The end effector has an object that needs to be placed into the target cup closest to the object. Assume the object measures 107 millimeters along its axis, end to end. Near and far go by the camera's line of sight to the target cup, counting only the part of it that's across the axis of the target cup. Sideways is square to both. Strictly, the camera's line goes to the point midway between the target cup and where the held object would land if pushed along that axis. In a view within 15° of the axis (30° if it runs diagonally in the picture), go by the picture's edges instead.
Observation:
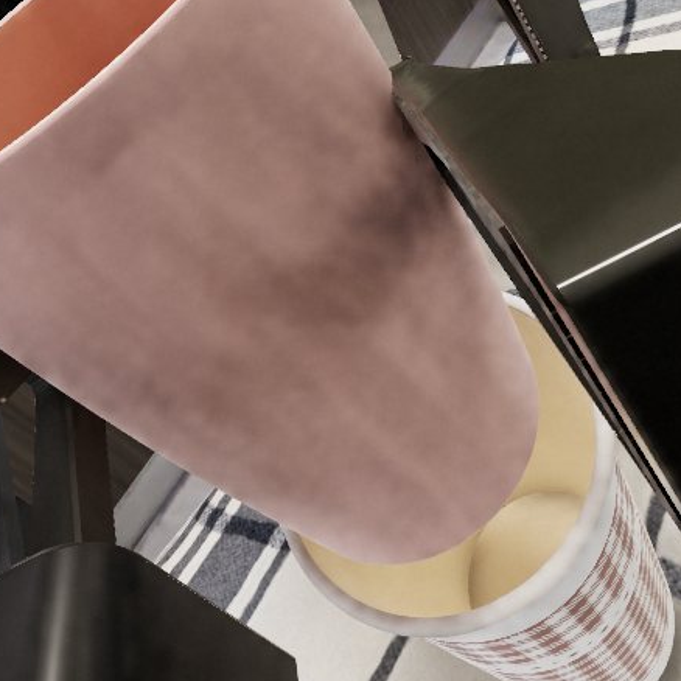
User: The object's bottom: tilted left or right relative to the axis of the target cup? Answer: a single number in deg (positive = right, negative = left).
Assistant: 0
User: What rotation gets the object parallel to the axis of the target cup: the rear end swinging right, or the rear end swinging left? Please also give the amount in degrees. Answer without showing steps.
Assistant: 0°
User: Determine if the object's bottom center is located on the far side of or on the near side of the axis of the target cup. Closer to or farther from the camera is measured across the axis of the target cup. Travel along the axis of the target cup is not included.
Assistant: far side
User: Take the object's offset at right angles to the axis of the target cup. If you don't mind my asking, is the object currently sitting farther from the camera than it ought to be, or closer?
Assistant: farther
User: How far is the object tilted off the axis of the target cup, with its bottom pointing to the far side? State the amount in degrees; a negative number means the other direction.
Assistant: 0
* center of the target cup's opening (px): (420, 428)
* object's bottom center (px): (400, 415)
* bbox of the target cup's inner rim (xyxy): [282, 292, 594, 614]
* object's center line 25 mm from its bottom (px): (341, 350)
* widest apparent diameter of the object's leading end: 284 px
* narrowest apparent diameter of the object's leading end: 242 px
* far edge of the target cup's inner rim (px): (340, 338)
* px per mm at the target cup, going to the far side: 4.2
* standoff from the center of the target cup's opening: 3.8 mm
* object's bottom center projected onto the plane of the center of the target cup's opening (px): (408, 424)
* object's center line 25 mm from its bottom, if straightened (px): (342, 350)
